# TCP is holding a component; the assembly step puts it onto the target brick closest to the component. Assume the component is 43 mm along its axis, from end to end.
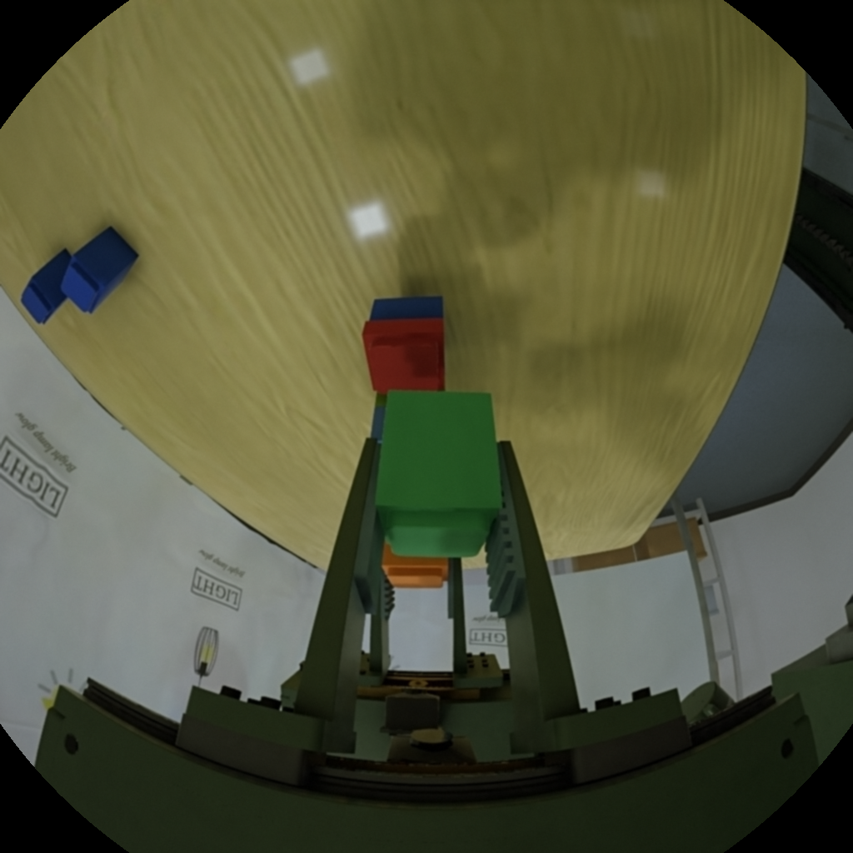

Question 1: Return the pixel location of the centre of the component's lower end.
(438, 422)

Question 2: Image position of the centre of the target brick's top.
(404, 371)

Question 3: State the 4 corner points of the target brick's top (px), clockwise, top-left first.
(366, 346), (437, 344), (438, 394), (376, 395)

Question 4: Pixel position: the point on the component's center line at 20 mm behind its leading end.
(437, 473)

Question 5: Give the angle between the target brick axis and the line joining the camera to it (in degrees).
43

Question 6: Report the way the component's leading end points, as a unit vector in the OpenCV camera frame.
[0.03, -0.80, 0.59]

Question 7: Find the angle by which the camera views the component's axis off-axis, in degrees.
53

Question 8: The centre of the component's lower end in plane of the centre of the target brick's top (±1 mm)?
no

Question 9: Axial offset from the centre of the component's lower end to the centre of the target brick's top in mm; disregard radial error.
28.9 mm

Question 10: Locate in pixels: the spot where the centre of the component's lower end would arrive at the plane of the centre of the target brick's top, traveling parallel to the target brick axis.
(438, 365)

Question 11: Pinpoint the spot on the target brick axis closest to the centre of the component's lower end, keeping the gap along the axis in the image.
(399, 427)

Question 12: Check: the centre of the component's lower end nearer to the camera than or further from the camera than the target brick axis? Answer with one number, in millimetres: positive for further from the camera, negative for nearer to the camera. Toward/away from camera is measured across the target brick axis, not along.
-4.1

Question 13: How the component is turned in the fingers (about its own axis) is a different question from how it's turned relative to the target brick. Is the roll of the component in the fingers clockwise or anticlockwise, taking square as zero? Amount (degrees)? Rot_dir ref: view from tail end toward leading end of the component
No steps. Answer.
0°

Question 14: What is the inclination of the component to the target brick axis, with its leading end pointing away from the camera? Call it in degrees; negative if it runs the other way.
-2

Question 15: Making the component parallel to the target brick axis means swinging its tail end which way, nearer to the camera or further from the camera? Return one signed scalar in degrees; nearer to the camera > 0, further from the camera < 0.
2
